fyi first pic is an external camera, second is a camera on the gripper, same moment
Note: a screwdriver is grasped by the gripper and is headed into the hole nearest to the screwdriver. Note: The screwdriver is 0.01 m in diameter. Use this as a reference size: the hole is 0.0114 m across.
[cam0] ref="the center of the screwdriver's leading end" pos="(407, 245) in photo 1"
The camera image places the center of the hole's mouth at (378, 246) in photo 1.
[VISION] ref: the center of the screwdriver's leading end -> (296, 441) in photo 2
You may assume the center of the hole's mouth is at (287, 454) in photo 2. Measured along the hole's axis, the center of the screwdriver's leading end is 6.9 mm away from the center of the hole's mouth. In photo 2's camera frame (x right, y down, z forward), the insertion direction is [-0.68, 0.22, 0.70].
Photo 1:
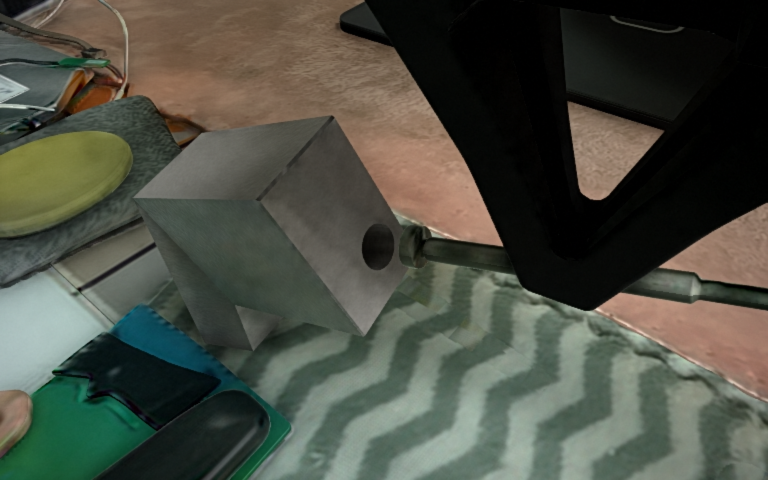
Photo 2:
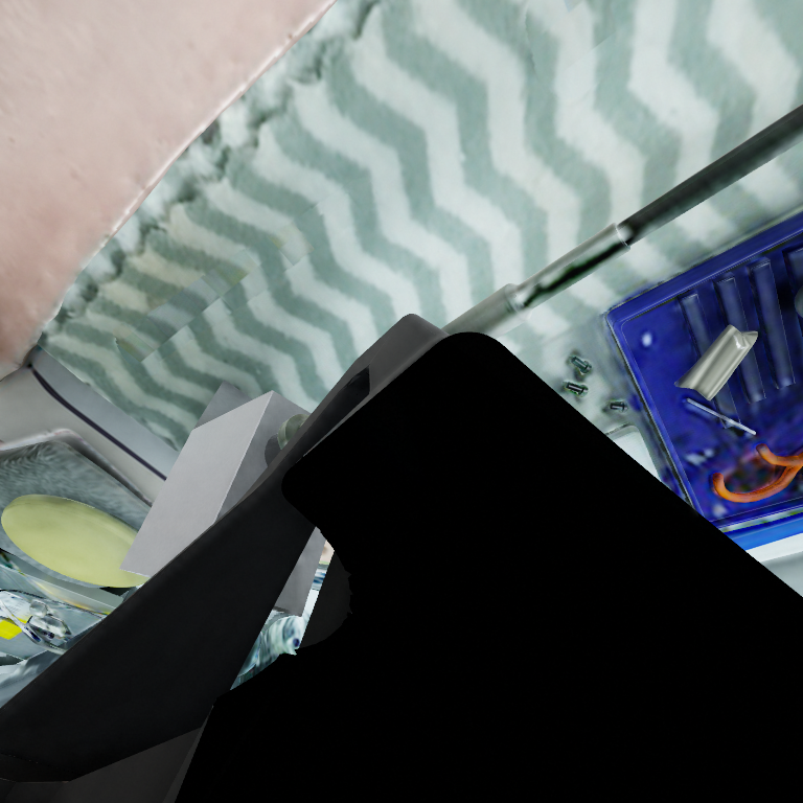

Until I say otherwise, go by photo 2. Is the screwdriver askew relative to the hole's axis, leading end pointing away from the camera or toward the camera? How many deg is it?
toward, 3 deg
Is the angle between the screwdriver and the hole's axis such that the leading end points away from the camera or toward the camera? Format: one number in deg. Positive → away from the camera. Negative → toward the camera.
-3
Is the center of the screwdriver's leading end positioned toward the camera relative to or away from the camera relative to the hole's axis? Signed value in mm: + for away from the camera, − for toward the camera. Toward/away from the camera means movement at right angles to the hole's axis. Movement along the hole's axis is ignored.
-1
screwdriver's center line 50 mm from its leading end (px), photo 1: (636, 279)
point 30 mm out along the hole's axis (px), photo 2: (367, 433)
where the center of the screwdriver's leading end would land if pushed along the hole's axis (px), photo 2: (281, 445)
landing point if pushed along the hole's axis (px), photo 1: (385, 243)
